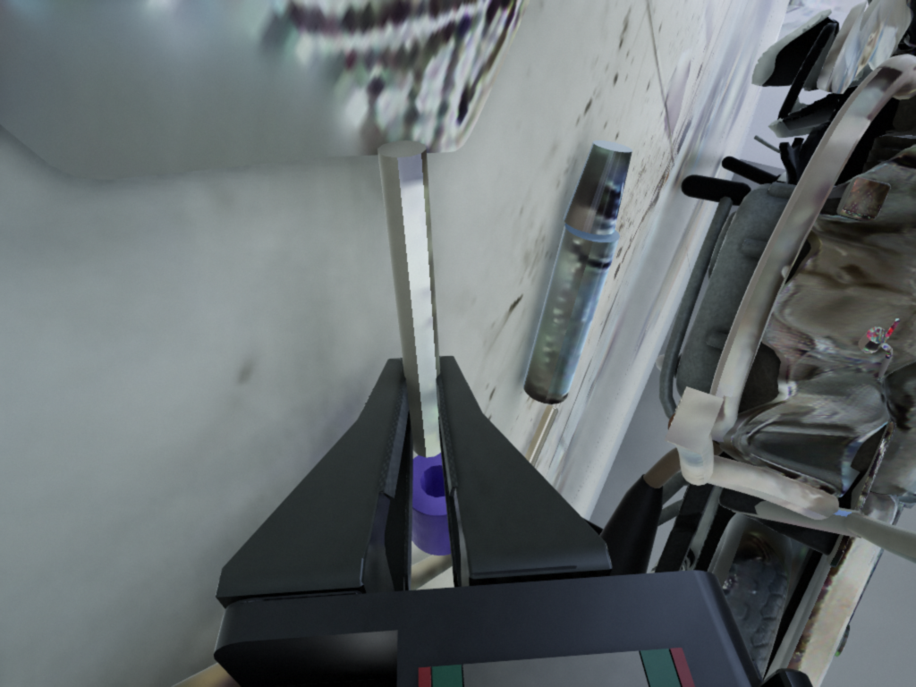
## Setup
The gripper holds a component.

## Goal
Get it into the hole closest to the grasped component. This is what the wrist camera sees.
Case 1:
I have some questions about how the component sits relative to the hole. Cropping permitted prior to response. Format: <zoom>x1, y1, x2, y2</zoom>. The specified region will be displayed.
<zoom>380, 350, 540, 510</zoom>
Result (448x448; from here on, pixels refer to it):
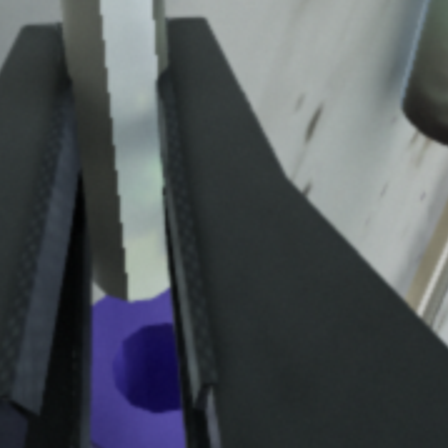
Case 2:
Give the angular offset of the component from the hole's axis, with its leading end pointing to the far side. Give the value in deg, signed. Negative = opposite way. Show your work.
Leading end at [135, 265]
30 mm back along its center line: [115, 42]
If it were straight, that would be at [120, 74]
The difference has a component of 34.6 px to the far side
At about 8.63 px/mm, that's 34.6 / 8.63 = 4.0 mm
Its back end leans asin(4.0 / 30) = 8° that way, so its leading end points to the near side
Answer: -8
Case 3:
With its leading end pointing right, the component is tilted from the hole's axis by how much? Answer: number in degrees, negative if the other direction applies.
0
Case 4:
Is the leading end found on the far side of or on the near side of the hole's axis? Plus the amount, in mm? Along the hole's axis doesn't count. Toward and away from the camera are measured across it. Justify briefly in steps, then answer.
Leading end at [135, 265], hole at [162, 367]
Gap along the axis ≈ 16.4 mm
Pushed straight in, it lands at [142, 348]
Its miss has a component of 20.5 px to the far side
Scale that way ≈ 8.23 px/mm
Offset = 20.5 / 8.23 = 2.5 mm
Answer: far side, 2.5 mm
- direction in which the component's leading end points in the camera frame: [0.03, 0.78, 0.63]
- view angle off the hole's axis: 29°
